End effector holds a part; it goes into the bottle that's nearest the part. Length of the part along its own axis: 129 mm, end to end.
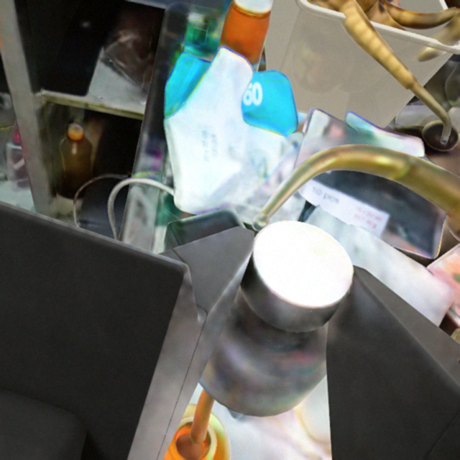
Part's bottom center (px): (197, 436)
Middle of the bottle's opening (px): (193, 441)
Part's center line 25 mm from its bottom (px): (208, 416)
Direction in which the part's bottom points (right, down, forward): [-0.22, 0.63, 0.75]
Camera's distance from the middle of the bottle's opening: 21.0 cm
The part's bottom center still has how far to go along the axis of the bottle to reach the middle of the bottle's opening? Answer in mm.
Hard to tell from nearly end-on: roughly 0 to 13 mm. A side view would help.
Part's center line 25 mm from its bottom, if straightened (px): (207, 422)
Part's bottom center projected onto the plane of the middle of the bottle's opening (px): (197, 436)
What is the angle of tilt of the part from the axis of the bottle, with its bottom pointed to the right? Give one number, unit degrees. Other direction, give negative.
-1
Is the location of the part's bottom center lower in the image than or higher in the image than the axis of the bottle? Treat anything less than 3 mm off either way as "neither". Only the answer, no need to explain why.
neither
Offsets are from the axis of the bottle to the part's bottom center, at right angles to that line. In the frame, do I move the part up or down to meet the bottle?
down
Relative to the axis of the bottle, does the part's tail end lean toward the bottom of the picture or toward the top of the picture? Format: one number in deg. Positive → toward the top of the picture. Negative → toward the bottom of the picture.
4
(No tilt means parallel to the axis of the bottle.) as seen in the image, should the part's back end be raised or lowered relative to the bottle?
it should be lowered.
